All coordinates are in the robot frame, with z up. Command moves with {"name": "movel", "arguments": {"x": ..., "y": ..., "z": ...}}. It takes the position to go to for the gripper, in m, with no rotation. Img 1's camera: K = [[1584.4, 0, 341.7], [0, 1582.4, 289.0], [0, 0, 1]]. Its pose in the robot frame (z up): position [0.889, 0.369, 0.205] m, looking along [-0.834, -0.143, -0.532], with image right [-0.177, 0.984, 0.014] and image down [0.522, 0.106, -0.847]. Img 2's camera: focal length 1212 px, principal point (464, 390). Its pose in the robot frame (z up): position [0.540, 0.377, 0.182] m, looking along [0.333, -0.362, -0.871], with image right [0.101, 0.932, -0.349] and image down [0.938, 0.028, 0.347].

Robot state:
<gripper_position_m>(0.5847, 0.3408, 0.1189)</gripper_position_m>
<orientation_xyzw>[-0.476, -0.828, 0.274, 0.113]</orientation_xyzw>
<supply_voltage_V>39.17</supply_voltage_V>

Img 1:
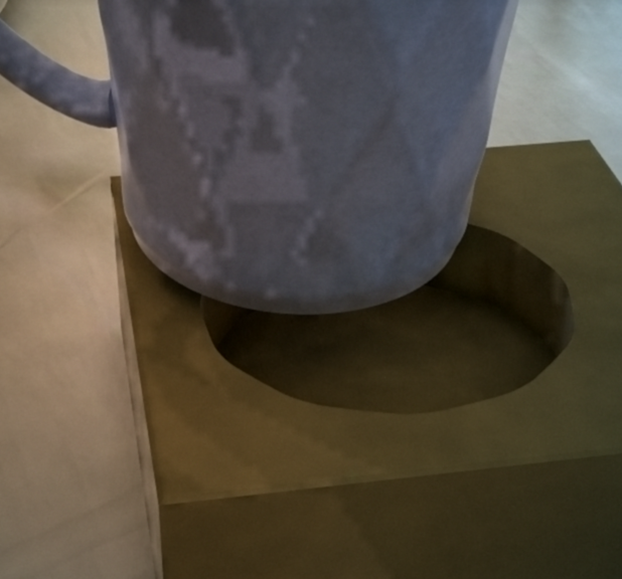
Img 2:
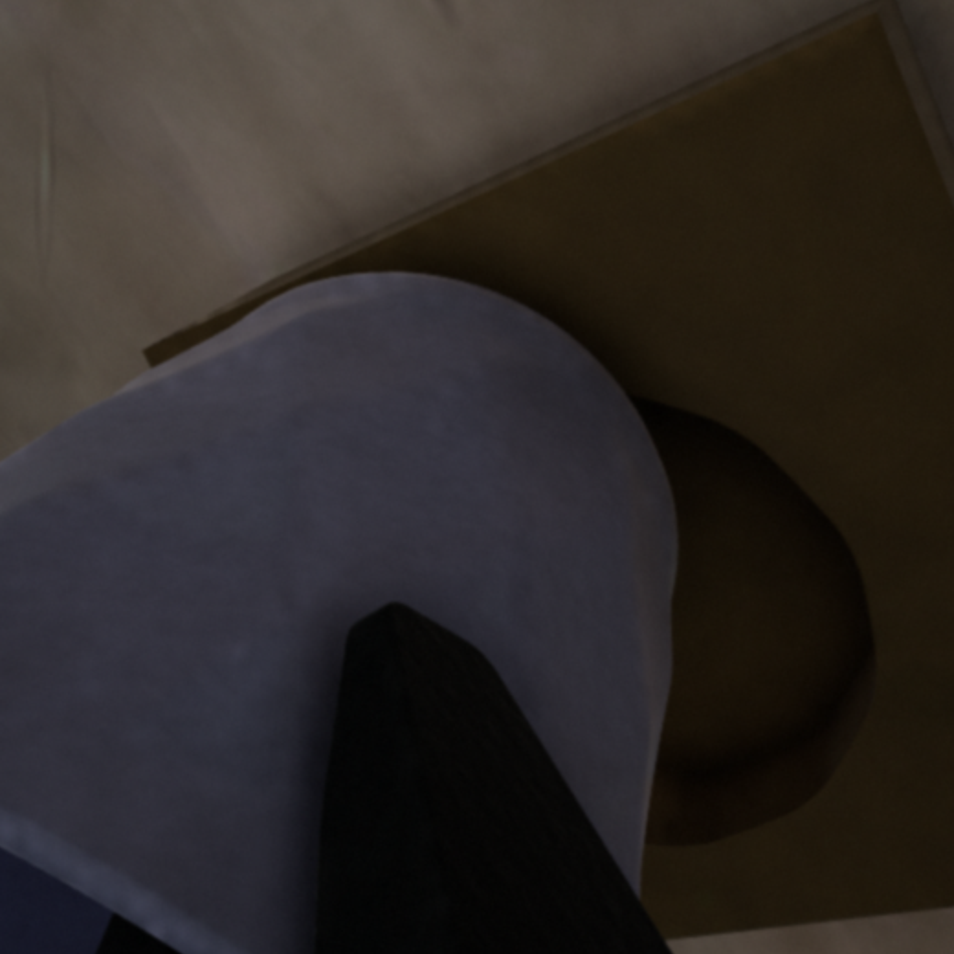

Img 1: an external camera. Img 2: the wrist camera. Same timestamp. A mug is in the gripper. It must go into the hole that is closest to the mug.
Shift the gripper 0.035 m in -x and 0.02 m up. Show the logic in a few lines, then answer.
Now at (0.5847, 0.3408, 0.1189)
Move by (-0.0350, 0.0000, 0.0200)
x: 0.5847 - 0.0350 = 0.5497
y: 0.3408 + 0.0000 = 0.3408
z: 0.1189 + 0.0200 = 0.1389
Answer: {"name": "movel", "arguments": {"x": 0.5497, "y": 0.3408, "z": 0.1389}}
